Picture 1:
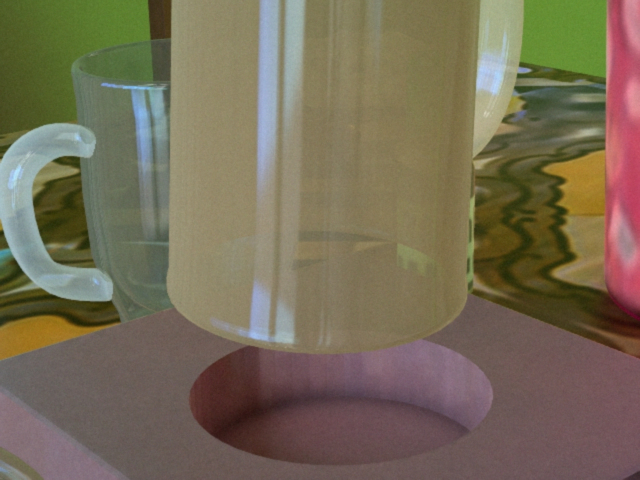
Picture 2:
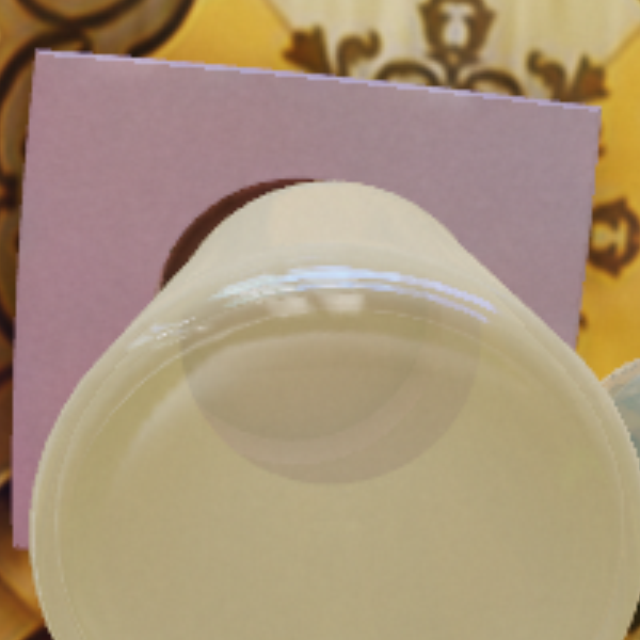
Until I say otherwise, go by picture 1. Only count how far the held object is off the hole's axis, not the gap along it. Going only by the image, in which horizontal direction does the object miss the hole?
Leftward
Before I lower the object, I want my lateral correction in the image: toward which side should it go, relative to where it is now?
The right.
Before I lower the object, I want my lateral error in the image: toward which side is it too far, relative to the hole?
The left.
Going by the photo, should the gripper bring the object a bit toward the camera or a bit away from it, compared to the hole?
A bit toward the camera, 3.7 mm.
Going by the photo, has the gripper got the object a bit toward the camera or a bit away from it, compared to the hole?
A bit away from the camera, 3.7 mm.
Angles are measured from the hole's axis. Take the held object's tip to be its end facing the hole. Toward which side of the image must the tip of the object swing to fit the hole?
Right
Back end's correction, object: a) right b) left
b
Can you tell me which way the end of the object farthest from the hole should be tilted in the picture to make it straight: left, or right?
Left
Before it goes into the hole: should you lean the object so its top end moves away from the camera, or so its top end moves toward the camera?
away
